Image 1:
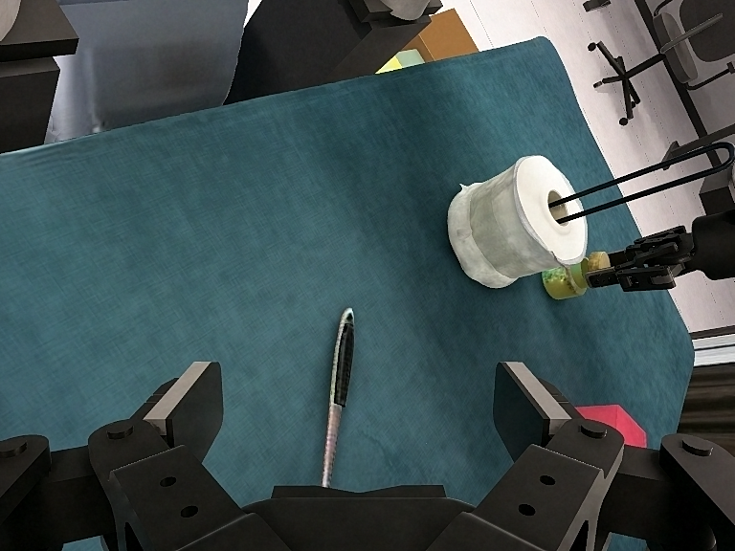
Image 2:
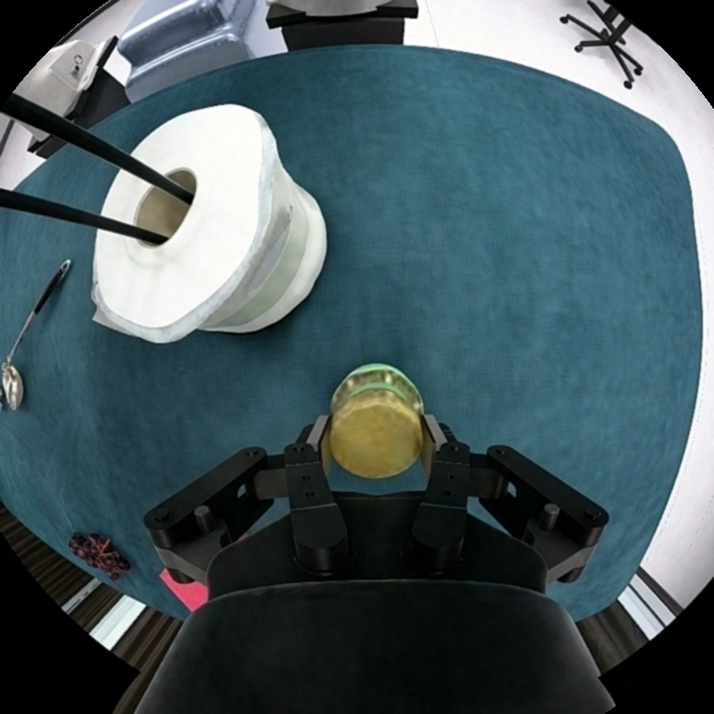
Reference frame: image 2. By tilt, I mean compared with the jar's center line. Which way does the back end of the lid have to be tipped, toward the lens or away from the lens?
Toward the lens
